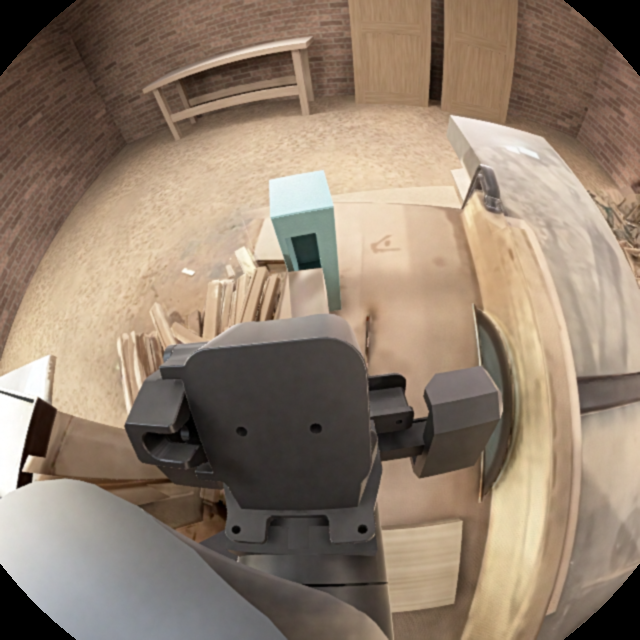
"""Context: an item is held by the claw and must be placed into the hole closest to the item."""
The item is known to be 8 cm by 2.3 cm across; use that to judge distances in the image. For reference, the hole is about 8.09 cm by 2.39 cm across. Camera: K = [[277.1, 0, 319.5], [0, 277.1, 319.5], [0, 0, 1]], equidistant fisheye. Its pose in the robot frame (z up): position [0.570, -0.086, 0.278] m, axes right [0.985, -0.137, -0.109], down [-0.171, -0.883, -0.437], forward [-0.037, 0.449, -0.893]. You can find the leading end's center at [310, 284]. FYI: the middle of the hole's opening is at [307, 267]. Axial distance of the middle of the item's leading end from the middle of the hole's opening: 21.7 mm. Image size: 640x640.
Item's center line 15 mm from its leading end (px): [312, 302]
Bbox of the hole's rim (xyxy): [284, 232, 325, 294]
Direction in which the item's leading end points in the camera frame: [-0.10, -0.99, 0.12]
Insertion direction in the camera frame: [-0.14, -0.88, 0.45]
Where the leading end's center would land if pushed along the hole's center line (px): [307, 263]
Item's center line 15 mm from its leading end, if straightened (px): [313, 300]
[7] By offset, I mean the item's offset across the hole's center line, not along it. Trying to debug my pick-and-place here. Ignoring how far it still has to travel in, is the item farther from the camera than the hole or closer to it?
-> Closer
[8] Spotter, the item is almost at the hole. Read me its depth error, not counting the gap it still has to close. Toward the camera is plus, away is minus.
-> +5.2 mm
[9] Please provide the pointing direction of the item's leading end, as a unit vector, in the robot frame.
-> [0.07, 0.94, 0.33]
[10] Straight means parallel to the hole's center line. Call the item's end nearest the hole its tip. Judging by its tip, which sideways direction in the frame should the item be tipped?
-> Left
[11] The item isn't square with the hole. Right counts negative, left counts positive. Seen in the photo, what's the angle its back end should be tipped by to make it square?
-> -3°
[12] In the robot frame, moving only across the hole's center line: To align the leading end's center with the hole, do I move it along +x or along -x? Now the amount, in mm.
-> 0.7 mm -x
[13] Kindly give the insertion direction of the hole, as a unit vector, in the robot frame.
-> [0.00, 1.00, 0.00]
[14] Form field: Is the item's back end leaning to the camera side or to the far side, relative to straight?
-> The back end leans 20° to the far side.
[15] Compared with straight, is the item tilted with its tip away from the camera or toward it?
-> It's tilted with its tip toward the camera.
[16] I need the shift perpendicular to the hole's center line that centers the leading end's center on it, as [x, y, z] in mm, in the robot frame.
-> [-0.7, 0.0, -5.1]
